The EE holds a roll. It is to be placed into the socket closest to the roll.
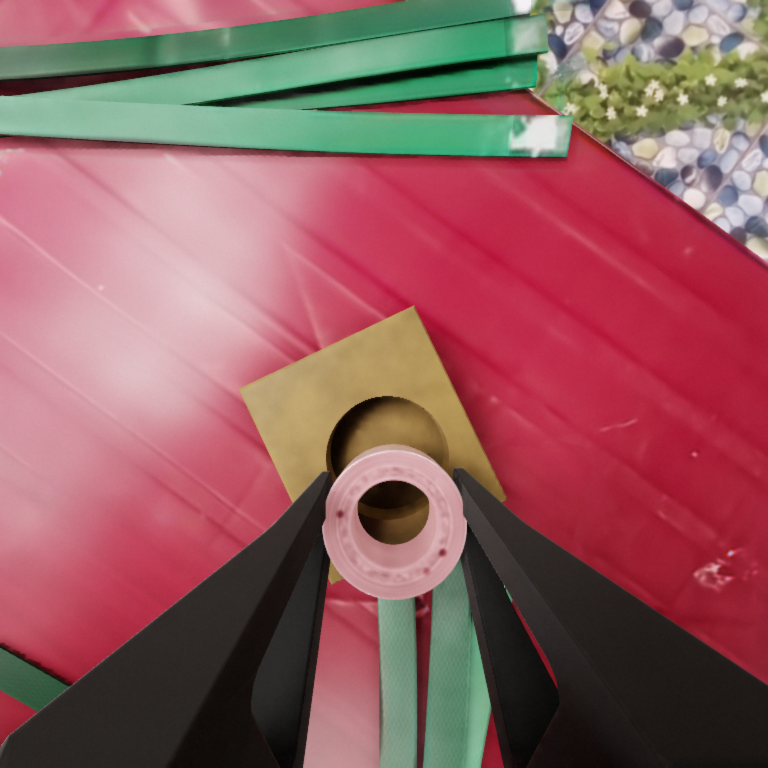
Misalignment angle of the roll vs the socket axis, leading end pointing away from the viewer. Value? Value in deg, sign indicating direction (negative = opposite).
4

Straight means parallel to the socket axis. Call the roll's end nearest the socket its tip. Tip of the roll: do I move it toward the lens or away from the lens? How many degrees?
Toward the lens, 4°

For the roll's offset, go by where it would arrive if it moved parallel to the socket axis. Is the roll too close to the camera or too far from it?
Too far

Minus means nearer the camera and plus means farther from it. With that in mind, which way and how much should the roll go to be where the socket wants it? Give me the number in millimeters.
-15.8 mm

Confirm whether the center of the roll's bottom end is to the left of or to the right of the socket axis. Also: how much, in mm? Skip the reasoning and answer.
right, 0.5 mm
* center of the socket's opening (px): [387, 457]
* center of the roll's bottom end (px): [393, 506]
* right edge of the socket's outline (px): [448, 452]
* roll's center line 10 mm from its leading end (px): [393, 516]
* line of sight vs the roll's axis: 16°
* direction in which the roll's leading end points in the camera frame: [0.01, 0.08, 1.00]
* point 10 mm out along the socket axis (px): [388, 464]

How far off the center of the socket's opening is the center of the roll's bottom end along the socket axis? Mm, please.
Can't tell exactly when looking along the axis: roughly 1 to 13 mm. A side view would help.
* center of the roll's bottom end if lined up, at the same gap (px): [387, 459]
